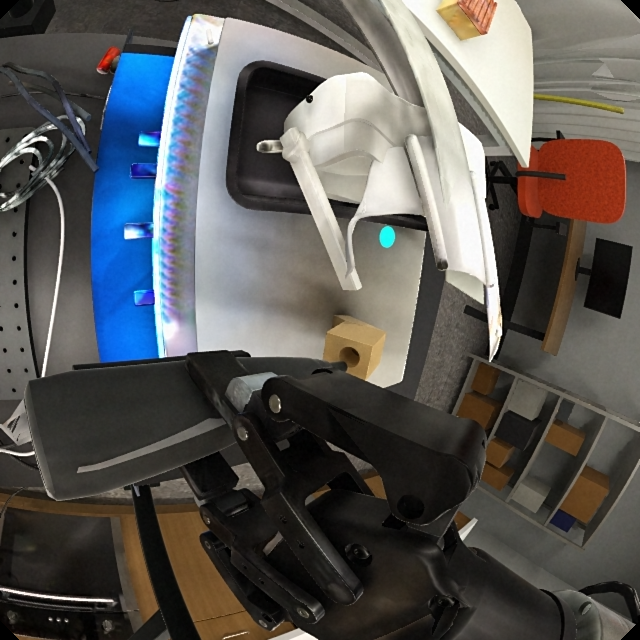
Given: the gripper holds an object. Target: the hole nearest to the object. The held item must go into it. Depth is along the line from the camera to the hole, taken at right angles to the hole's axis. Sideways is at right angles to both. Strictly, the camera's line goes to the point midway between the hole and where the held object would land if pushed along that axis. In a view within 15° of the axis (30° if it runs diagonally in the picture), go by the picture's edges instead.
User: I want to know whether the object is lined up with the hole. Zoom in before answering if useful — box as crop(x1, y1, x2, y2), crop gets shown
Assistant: crop(300, 290, 400, 390)
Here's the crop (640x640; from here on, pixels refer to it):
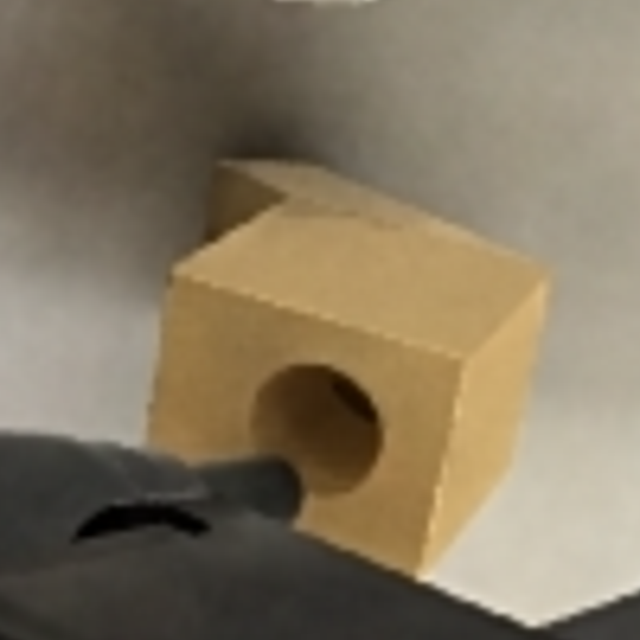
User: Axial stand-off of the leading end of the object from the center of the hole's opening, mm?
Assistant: 7 mm
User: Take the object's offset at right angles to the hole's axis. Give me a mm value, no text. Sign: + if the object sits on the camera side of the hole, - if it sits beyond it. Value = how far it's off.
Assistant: -7
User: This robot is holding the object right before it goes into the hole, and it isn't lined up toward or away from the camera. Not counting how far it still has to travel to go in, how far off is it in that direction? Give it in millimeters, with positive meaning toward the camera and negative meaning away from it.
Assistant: -7 mm
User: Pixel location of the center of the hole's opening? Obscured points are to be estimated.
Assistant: x=315, y=430
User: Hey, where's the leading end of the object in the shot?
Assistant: x=269, y=493
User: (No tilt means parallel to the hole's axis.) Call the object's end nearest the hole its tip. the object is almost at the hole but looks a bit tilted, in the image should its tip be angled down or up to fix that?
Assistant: its tip should be angled up.
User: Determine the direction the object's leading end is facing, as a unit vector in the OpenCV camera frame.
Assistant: [0.53, -0.02, 0.85]
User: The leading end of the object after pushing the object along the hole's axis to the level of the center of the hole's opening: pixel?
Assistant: x=289, y=474
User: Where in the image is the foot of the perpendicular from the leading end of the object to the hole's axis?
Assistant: x=295, y=448
